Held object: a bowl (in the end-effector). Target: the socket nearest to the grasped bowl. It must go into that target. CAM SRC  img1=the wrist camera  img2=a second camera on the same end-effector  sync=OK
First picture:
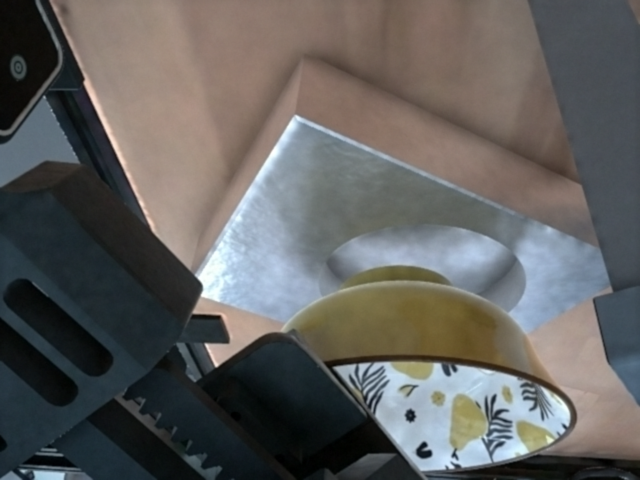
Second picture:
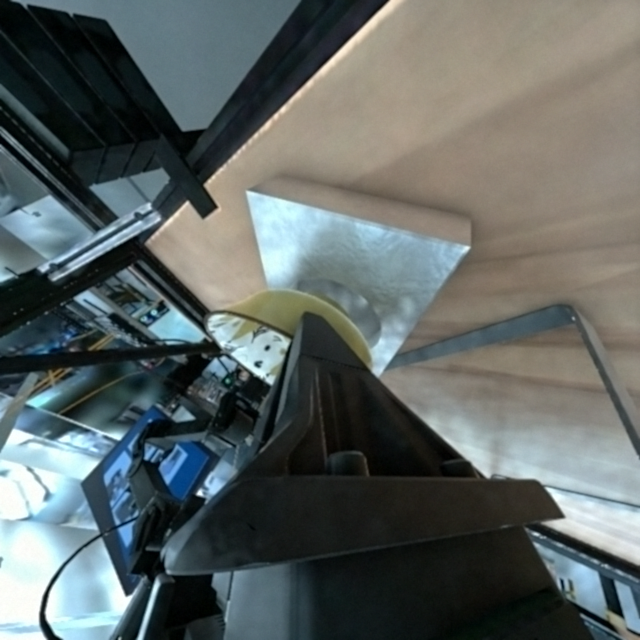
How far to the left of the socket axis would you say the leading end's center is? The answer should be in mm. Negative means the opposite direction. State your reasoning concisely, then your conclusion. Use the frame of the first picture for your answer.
Leading end at (395, 296), socket at (419, 288)
Gap along the axis ≈ 4.2 mm
Pushed straight in, it lands at (396, 288)
Its miss has a component of 23.6 px to the left
Scale that way ≈ 2.38 px/mm
Offset = 23.6 / 2.38 = 9.9 mm
Final answer: +9.9
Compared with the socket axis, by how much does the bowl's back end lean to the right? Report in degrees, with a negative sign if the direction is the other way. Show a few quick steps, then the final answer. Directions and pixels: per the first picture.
Leading end at (395, 296)
50 mm back along its center line: (401, 412)
If it were straight, that would be at (395, 410)
The difference has a component of 5.8 px to the right
At about 2.71 px/mm, that's 5.8 / 2.71 = 2.1 mm
Its back end leans asin(2.1 / 50) = 2° that way, so its leading end points to the left
Final answer: +2
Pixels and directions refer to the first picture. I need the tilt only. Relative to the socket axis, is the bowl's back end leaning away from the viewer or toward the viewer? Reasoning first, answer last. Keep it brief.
Leading end at (395, 296)
50 mm back along its center line: (401, 412)
If it were straight, that would be at (395, 410)
The difference has a component of 1.6 px away from the viewer
At about 1.04 px/mm, that's 1.6 / 1.04 = 1.5 mm
Its back end leans asin(1.5 / 50) = 2° that way, so its leading end points toward the viewer
Final answer: away
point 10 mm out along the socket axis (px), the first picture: (420, 309)
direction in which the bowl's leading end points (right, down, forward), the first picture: [0.04, -0.81, 0.59]
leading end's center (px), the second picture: (322, 315)
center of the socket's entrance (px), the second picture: (329, 320)
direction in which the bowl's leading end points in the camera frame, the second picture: [0.44, -0.73, 0.52]
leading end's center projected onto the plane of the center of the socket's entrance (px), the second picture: (324, 311)
